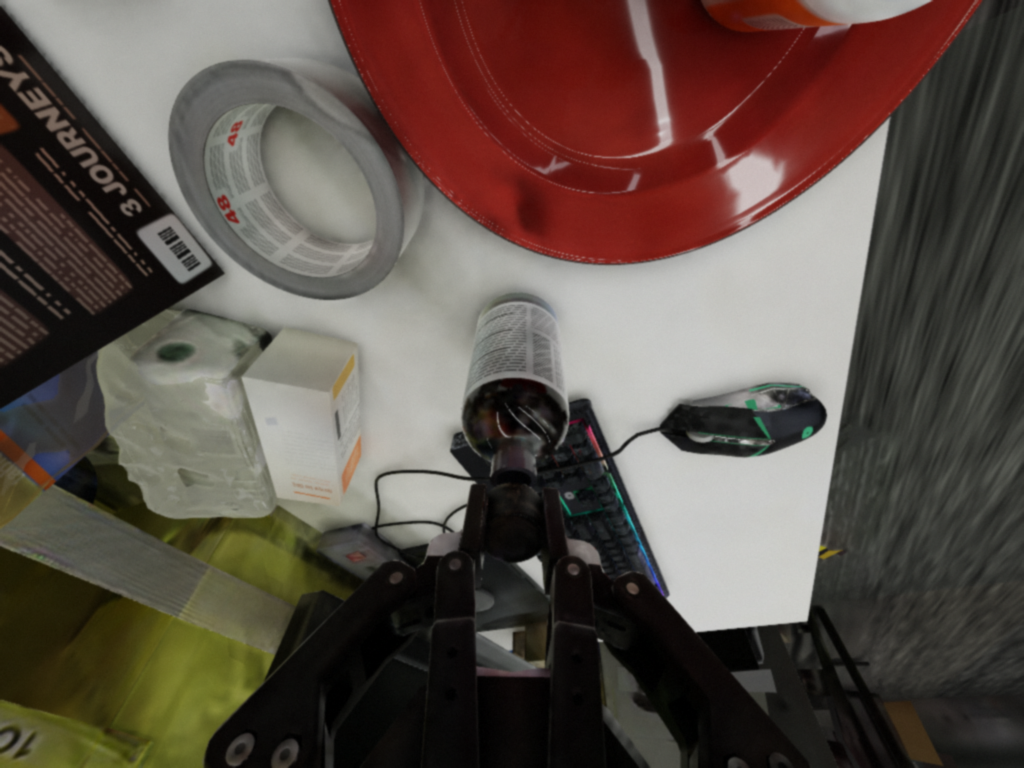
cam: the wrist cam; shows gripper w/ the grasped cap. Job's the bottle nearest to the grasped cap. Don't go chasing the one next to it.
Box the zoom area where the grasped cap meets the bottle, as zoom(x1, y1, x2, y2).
zoom(460, 440, 620, 600)
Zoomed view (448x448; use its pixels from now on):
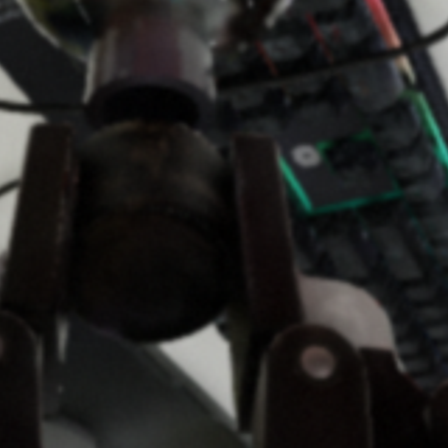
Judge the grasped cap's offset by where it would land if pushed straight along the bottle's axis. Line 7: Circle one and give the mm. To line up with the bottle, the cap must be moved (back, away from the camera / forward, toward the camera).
Forward, toward the camera, 3.5 mm
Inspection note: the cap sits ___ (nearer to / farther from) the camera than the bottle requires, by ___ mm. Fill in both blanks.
Farther from, 3.5 mm
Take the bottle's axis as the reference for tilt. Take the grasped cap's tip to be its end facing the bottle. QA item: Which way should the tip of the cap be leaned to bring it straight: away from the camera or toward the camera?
The tip should be leaned 21.4° toward the camera.
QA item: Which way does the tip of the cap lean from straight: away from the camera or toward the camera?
The tip leans 21.4° away from the camera.
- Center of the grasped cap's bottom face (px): [147, 187]
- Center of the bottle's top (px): [149, 113]
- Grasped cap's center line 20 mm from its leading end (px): [146, 277]
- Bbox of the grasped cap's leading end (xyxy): [64, 118, 230, 253]
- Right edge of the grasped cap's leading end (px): [230, 189]
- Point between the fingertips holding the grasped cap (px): [149, 168]
